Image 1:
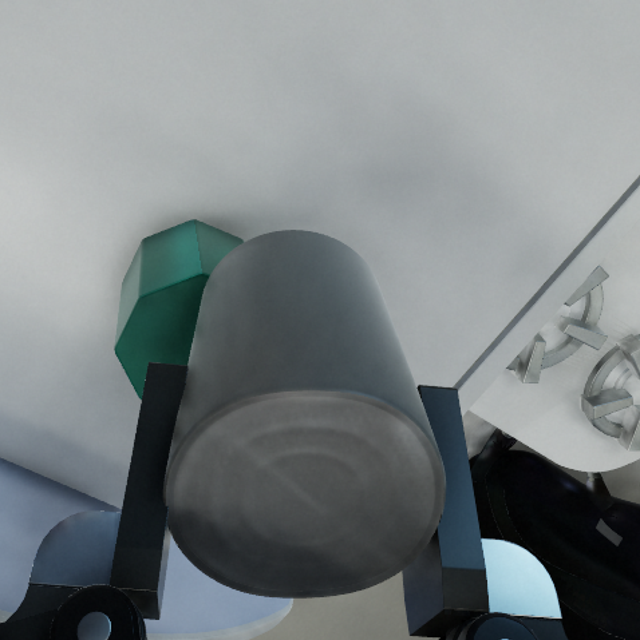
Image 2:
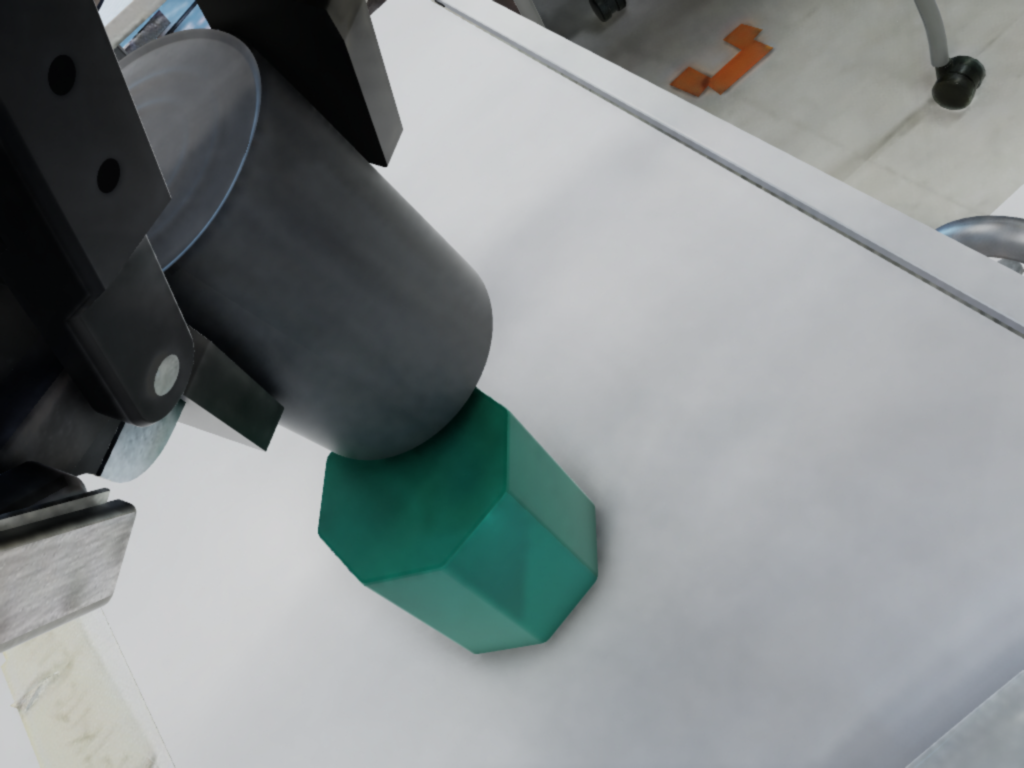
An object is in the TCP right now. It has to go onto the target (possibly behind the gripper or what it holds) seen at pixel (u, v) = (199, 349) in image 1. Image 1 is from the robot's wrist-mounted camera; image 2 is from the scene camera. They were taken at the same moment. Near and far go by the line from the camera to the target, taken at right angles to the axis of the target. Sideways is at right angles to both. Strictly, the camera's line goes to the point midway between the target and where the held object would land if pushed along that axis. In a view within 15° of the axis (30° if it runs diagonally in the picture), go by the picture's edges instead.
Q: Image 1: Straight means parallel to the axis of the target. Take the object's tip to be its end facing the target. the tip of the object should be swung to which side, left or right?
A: left
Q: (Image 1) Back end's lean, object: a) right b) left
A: b
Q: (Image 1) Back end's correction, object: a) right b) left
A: a
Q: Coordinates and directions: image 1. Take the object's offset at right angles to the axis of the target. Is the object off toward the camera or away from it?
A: toward
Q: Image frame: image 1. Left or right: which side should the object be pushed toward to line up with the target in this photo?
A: left
